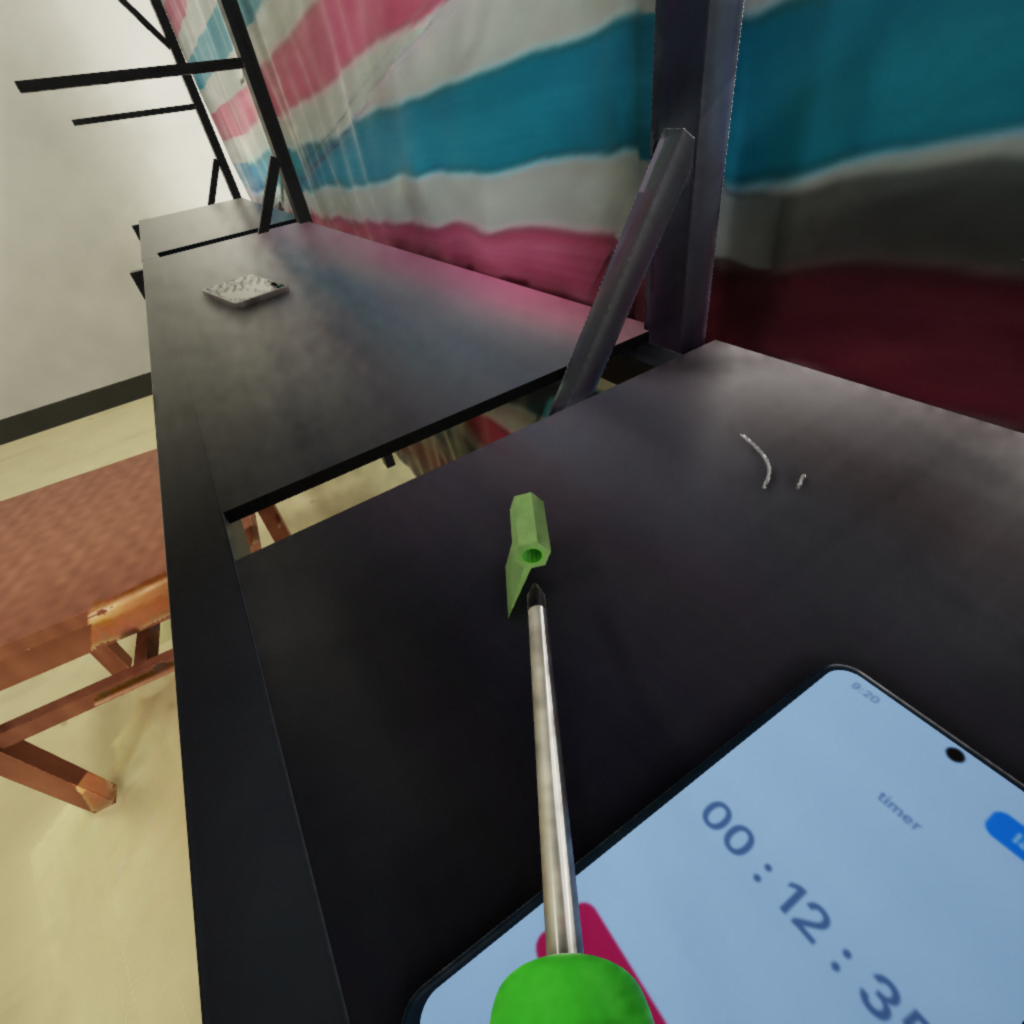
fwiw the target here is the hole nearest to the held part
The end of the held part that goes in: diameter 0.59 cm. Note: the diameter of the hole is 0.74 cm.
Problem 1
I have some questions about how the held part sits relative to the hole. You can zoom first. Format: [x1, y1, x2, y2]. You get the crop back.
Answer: [420, 500, 580, 660]
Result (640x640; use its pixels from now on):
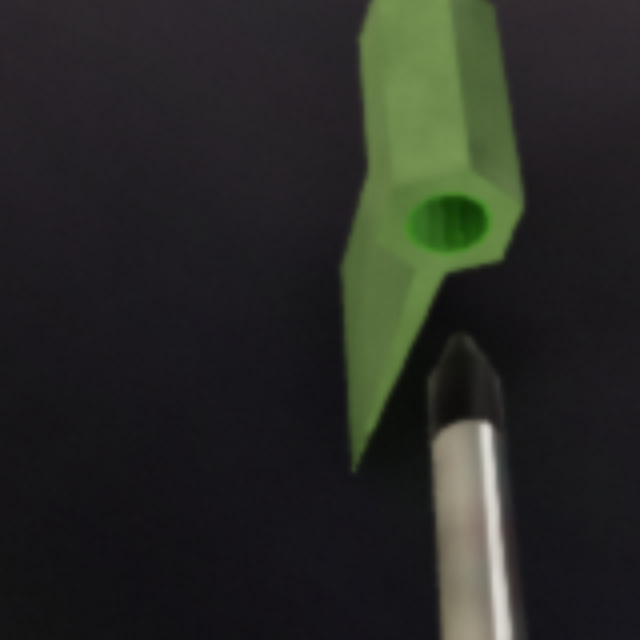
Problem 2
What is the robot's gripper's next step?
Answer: Swing the held part's back end 15 degrees to the far side, pivoting on its leading end. Move the held part 5.6 mm to the far side. Then guide it straight in.
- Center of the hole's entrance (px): [448, 223]
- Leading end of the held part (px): [460, 340]
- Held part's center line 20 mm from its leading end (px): [471, 482]
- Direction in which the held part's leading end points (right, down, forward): [0.00, -0.41, 0.91]
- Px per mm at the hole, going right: 10.6
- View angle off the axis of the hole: 45 degrees
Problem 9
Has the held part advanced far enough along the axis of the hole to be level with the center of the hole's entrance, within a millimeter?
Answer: No
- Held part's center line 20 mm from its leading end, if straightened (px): [481, 533]
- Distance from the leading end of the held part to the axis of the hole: 5.6 mm
